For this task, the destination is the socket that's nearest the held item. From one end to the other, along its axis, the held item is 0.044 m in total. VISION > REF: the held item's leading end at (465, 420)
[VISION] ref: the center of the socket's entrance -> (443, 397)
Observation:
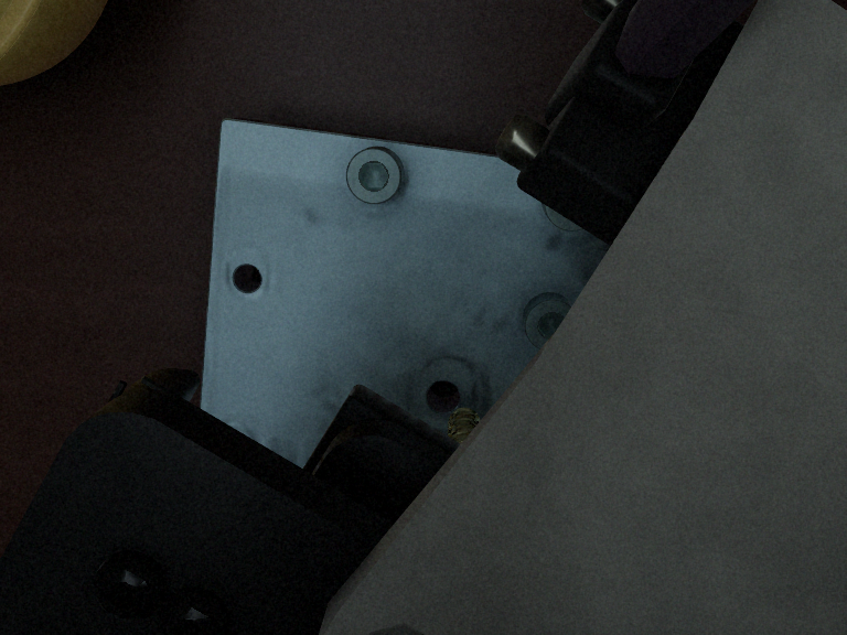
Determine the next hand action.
Move the held item 6 mm left and 4 mm toward the camera. Then push it straight in.
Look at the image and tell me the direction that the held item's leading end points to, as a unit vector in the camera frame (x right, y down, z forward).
[0.06, -0.23, 0.97]
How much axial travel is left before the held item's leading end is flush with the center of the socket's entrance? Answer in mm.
4 mm
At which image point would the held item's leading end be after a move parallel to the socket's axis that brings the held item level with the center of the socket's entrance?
(465, 414)
